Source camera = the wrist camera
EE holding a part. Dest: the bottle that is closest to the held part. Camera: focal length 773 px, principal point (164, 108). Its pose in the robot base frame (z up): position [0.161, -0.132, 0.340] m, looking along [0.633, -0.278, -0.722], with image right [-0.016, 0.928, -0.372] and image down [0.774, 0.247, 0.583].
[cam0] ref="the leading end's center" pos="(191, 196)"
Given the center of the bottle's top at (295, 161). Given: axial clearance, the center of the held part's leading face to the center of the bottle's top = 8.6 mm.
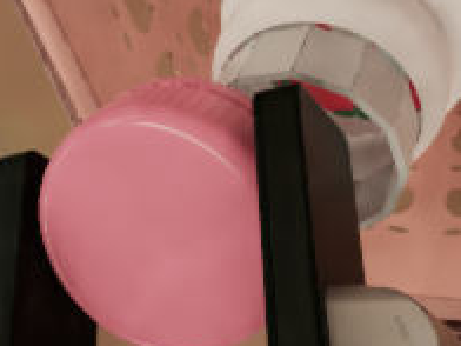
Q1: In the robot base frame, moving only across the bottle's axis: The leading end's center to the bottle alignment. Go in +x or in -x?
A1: -x
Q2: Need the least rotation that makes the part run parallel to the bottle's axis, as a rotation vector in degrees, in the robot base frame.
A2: [-1, 19, 0]
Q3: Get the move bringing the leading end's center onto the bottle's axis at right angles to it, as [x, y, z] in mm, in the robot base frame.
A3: [-5.7, 14.4, 0.0]
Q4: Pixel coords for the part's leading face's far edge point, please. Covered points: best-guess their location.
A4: (148, 288)
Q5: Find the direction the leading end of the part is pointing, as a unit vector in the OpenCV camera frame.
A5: [0.36, -0.29, 0.88]
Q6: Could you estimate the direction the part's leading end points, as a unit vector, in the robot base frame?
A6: [0.33, 0.02, -0.94]
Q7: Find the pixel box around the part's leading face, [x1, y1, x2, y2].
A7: [80, 77, 314, 307]
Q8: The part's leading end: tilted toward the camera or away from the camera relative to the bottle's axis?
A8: Away
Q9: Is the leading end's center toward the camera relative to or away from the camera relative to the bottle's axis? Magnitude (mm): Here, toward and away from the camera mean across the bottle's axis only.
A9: Away, 8.8 mm
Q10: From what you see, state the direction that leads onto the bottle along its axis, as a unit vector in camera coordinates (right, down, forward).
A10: [0.37, -0.58, 0.72]
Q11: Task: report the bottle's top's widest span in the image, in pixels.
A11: 217 px
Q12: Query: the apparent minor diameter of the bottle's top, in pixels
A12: 157 px
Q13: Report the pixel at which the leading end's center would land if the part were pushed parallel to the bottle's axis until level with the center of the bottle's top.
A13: (208, 163)
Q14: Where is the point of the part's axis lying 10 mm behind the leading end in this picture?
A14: (169, 223)
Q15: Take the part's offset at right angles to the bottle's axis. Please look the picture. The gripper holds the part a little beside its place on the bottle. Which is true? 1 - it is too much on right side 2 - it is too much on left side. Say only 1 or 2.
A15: 2
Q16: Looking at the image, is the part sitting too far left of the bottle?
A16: Yes
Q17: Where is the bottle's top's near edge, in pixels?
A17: (335, 83)
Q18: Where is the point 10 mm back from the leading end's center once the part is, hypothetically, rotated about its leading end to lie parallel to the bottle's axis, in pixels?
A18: (168, 240)
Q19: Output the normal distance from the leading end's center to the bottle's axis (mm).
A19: 15.5 mm
